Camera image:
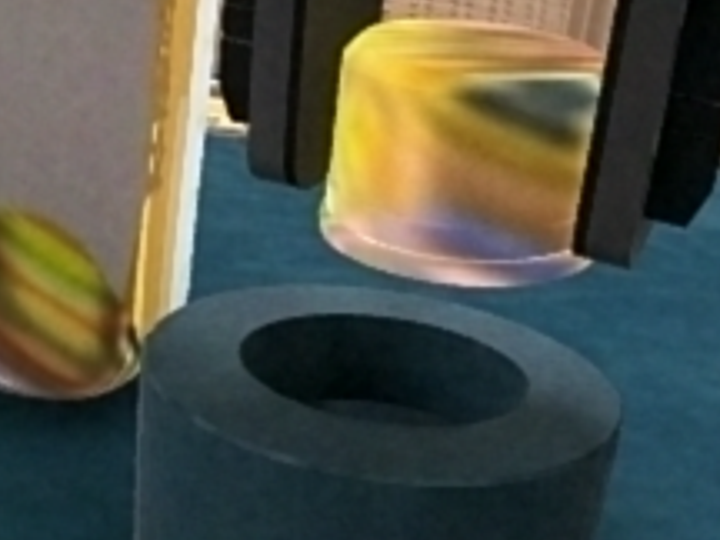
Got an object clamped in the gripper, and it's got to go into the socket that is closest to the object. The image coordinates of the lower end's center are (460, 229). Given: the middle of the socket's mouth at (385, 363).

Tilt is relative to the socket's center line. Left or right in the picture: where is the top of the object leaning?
Left
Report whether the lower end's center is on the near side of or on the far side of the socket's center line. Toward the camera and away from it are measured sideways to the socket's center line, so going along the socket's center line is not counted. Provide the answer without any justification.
near side
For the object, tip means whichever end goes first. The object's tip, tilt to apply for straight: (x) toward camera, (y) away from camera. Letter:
x
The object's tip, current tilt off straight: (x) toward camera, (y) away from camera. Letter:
y
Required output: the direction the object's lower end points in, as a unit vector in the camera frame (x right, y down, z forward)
[-0.15, 0.90, 0.40]
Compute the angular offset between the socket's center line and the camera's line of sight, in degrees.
68
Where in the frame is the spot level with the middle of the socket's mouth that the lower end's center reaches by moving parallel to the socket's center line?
(434, 386)
